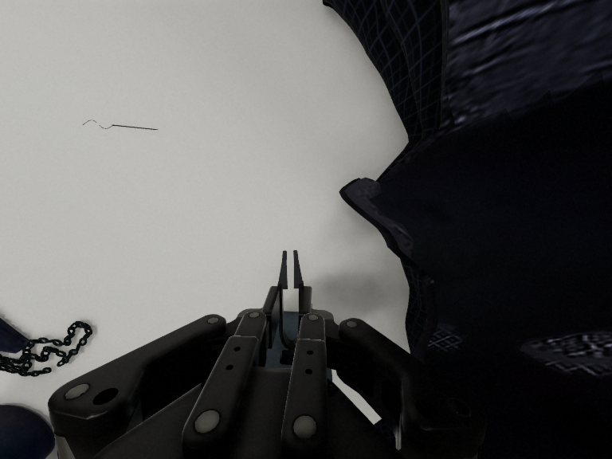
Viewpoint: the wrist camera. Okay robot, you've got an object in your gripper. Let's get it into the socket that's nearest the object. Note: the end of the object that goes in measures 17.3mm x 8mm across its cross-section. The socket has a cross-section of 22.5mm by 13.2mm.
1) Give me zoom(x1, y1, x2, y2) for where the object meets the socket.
zoom(220, 270, 350, 400)
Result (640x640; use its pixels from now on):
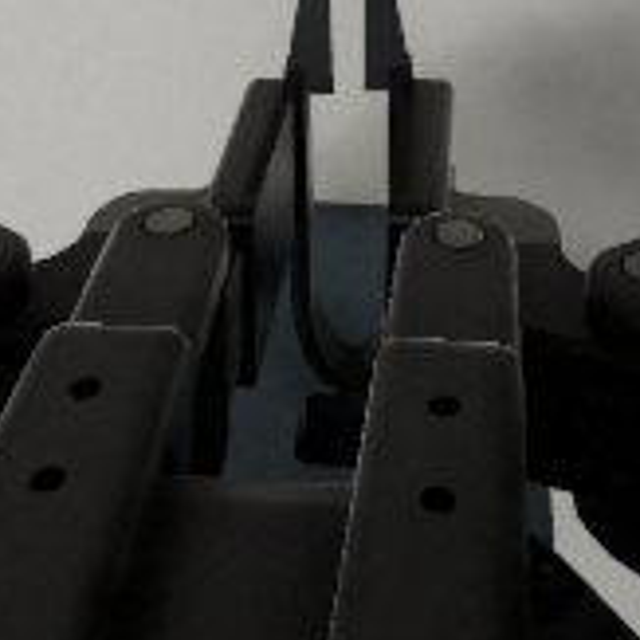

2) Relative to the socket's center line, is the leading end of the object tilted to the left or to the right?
right

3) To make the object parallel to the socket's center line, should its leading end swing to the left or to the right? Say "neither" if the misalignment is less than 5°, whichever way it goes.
neither
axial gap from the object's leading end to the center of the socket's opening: 2.6 mm

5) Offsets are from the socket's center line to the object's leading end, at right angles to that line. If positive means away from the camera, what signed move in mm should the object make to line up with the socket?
-7.5 mm

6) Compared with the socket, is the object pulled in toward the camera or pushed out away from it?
Pushed out

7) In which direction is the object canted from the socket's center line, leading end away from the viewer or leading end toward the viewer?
away

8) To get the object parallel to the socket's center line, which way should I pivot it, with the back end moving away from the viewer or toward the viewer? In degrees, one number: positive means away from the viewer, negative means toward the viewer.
4
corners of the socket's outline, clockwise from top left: [303, 392], [453, 400], [452, 473], [290, 463]
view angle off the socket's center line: 46°
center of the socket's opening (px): [374, 431]
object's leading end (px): [353, 377]
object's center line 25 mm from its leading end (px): [351, 239]
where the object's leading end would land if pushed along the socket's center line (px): [352, 391]
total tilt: 4°
